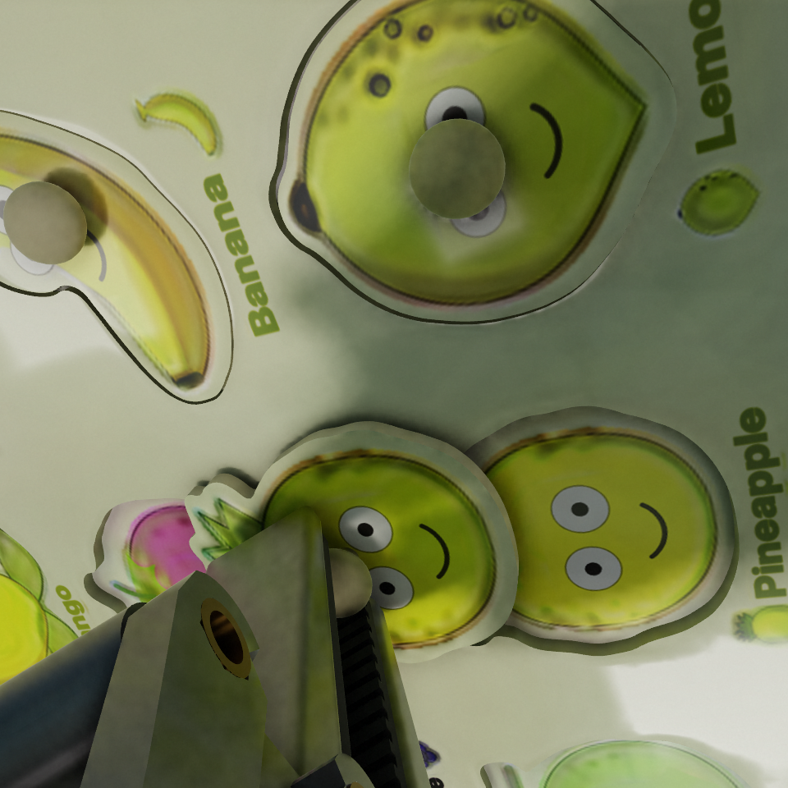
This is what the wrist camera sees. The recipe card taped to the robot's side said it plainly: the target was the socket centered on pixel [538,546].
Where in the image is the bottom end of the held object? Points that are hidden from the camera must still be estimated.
(347,551)

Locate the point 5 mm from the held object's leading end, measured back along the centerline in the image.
(339,568)

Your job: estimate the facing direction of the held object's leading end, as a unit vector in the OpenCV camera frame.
[0.24, -0.42, 0.88]

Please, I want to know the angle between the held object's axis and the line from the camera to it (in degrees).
41 deg

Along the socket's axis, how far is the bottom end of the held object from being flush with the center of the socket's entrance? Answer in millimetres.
2 mm

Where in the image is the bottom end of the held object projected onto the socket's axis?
(538,553)

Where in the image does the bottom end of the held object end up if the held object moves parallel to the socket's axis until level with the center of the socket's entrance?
(349,544)

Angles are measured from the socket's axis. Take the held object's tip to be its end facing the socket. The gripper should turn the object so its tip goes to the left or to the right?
So the tip goes to the left.

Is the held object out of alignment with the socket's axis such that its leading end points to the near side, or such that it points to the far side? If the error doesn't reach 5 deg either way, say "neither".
neither

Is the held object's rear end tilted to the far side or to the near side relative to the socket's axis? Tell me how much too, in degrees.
far side, 1 deg

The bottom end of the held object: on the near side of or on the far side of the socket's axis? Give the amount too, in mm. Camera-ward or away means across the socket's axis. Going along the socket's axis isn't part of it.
far side, 10 mm

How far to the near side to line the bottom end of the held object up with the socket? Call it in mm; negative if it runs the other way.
10

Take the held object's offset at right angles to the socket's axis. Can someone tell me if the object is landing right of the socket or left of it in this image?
It's landing left of it.

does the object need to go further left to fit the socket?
no
